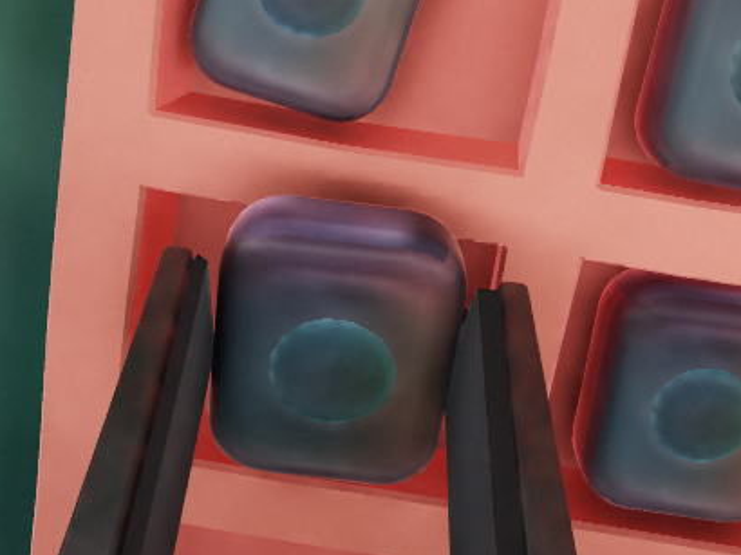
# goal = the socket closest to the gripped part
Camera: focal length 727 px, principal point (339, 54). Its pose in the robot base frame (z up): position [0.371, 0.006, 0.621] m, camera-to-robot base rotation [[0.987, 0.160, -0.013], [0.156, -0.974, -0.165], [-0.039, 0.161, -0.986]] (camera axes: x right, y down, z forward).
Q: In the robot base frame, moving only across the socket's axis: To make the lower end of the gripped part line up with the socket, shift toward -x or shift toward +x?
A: -x

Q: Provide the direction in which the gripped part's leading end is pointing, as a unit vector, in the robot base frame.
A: [-0.02, 0.14, -0.99]

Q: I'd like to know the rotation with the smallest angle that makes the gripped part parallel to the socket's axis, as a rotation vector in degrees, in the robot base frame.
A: [-8, -1, 0]

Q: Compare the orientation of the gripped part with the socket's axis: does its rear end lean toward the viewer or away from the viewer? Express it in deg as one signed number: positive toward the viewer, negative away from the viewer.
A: -8

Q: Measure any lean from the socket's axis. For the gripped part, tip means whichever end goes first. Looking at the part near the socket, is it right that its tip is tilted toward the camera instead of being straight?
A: Yes

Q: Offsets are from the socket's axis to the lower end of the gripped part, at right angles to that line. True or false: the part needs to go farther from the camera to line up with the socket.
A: True

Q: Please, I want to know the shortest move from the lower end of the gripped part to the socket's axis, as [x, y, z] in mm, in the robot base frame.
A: [-4.4, -13.3, 0.0]

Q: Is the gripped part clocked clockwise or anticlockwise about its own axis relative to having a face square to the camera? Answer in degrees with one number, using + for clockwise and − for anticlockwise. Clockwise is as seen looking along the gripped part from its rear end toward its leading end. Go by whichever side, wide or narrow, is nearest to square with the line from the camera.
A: 3

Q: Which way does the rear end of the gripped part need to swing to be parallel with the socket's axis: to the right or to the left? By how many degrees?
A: 1 deg left

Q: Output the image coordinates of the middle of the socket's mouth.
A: (304, 351)

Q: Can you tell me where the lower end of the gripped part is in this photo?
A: (335, 322)

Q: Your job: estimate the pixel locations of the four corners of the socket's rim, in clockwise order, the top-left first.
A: (145, 186), (508, 247), (454, 507), (114, 449)

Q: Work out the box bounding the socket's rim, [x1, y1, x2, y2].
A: [114, 186, 508, 507]

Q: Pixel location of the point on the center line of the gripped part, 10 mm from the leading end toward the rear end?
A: (332, 362)

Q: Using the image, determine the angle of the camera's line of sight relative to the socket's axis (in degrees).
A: 32

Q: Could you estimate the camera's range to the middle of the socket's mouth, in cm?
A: 15.0 cm

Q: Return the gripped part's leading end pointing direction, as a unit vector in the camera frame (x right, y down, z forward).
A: [0.04, -0.29, 0.95]

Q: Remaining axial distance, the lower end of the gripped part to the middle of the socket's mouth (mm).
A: 10.9 mm

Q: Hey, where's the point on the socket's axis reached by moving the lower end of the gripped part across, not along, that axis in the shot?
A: (299, 386)

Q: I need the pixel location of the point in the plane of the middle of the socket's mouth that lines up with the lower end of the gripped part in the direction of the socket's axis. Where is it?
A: (337, 291)
